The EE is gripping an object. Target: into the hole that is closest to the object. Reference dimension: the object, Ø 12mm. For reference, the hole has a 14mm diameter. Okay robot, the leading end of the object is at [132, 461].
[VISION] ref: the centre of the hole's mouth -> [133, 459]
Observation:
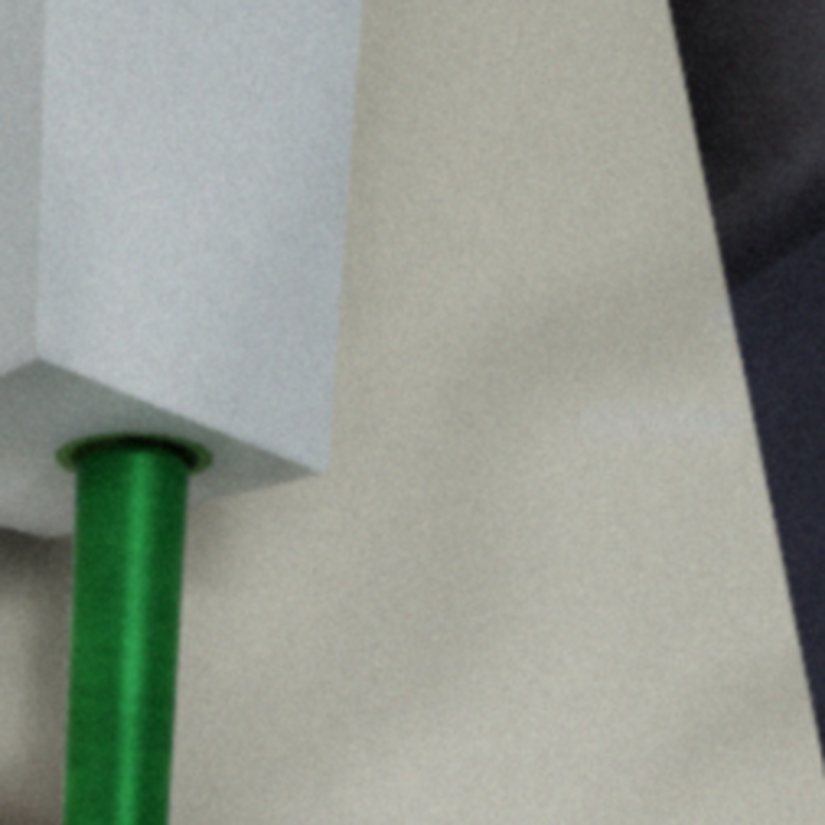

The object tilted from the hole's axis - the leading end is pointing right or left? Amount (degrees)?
0 degrees
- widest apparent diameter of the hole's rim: 130 px
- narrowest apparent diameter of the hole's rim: 42 px
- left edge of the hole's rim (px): [68, 458]
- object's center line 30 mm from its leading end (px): [118, 748]
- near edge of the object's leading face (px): [133, 441]
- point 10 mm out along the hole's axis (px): [129, 556]
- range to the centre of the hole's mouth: 10.9 cm
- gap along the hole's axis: 1.0 mm
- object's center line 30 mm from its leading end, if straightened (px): [120, 749]
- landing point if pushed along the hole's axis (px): [133, 451]
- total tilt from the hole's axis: 1 degree
